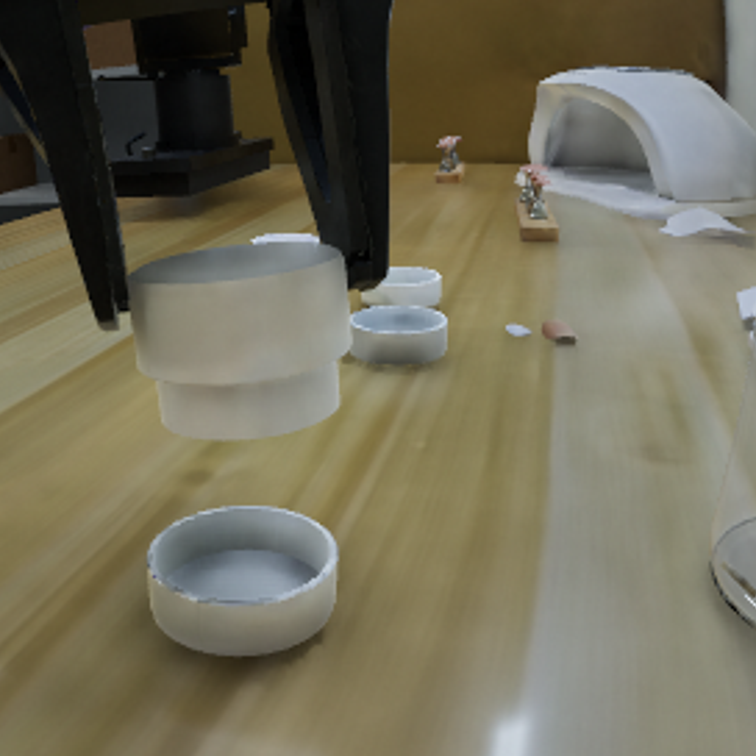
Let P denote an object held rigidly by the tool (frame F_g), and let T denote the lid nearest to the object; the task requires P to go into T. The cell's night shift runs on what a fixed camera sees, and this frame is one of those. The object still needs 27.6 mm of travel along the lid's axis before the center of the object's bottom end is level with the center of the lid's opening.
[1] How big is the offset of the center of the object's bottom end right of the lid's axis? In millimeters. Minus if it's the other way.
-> 2.1
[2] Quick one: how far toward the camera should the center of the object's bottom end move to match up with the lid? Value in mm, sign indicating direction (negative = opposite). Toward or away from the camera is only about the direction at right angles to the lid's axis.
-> -1.8
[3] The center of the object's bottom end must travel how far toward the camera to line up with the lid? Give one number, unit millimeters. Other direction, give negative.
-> -1.8
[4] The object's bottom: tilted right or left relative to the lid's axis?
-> right
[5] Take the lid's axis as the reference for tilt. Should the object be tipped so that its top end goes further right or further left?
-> right
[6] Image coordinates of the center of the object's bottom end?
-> (250, 407)
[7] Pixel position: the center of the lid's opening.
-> (242, 550)
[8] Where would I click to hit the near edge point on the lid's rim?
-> (242, 600)
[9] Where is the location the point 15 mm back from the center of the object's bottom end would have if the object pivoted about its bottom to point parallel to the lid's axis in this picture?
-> (246, 317)
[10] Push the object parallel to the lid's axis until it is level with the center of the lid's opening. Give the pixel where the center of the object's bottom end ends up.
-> (254, 555)
